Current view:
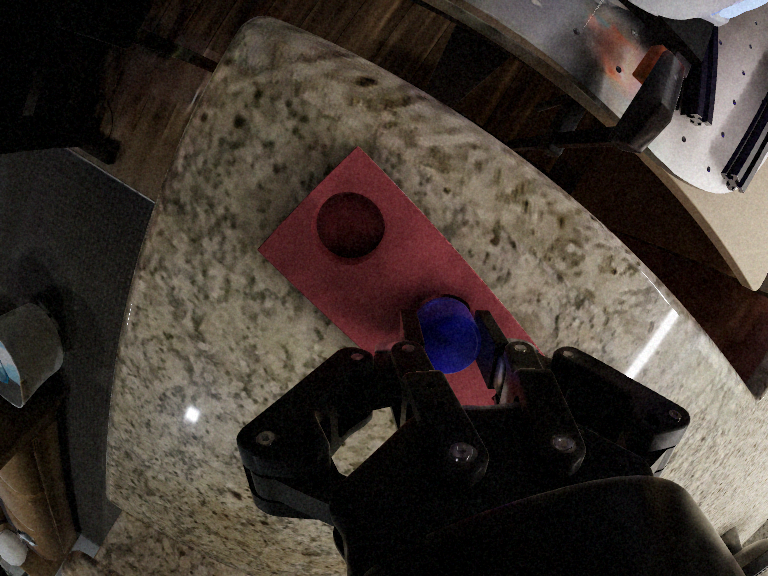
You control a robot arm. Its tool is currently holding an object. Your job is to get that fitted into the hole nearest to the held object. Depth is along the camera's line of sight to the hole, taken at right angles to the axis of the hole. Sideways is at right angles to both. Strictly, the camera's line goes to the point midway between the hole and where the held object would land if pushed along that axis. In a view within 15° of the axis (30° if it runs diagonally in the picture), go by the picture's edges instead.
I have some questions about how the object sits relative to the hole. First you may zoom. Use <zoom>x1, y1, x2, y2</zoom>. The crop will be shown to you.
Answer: <zoom>380, 240, 510, 370</zoom>
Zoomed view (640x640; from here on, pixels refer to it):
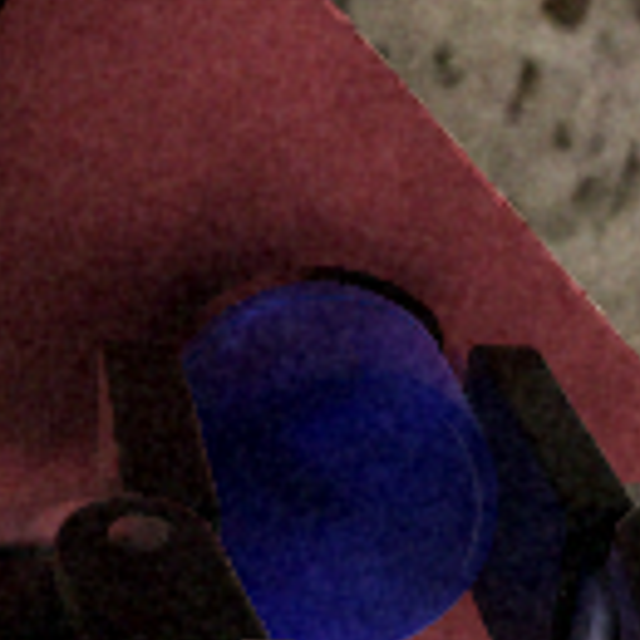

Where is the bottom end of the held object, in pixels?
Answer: (306, 422)

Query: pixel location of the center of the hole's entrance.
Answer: (308, 424)

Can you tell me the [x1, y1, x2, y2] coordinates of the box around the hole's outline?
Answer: [140, 266, 471, 571]

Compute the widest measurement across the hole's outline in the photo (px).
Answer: 335

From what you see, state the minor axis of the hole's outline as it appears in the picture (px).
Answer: 298

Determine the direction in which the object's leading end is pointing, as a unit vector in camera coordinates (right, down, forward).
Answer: [-0.01, -0.33, 0.94]

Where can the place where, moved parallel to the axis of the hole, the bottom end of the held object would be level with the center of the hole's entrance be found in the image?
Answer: (302, 410)

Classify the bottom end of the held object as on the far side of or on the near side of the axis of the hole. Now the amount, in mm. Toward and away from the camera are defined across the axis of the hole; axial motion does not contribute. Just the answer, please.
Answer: 1.8 mm to the near side

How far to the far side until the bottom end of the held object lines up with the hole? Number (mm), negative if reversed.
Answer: 1.8
